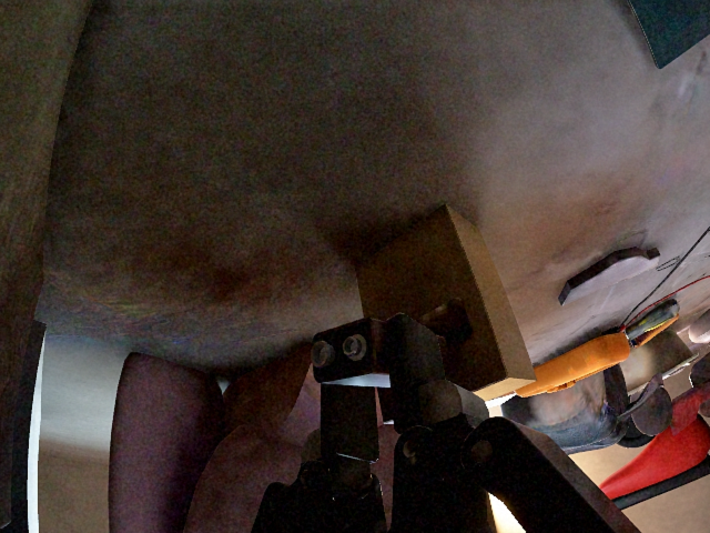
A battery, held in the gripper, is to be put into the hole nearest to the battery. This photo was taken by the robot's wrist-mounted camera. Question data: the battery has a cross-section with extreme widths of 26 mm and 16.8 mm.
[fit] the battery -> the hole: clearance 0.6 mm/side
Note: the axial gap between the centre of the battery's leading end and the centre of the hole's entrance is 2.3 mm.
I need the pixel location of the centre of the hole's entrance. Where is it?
x=438, y=329
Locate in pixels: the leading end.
x=420, y=362
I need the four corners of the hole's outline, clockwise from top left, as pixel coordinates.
x=407, y=323, x=460, y=294, x=474, y=336, x=417, y=363
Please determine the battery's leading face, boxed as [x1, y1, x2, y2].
[392, 334, 452, 388]
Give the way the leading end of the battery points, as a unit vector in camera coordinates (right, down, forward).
[0.67, 0.28, 0.69]
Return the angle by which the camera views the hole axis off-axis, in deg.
35
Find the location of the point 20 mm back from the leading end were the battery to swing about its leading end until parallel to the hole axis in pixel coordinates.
x=387, y=357
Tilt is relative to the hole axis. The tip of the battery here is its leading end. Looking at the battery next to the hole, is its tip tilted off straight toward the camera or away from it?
Its tip is tilted off away from the camera.
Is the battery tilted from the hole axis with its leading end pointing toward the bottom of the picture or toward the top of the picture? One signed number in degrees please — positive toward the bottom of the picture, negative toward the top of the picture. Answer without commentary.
-1
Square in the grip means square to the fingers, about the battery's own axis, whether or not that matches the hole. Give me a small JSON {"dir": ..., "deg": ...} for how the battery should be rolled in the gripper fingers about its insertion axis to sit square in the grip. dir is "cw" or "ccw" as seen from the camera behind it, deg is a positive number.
{"dir": "ccw", "deg": 12}
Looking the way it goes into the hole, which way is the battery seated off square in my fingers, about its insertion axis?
Clockwise
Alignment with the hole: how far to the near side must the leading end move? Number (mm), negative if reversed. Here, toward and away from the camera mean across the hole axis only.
3.4
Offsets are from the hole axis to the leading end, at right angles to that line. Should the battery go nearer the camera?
Yes
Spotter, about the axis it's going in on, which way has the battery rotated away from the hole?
Clockwise
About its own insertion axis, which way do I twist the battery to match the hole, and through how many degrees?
Counterclockwise, through 9 degrees.
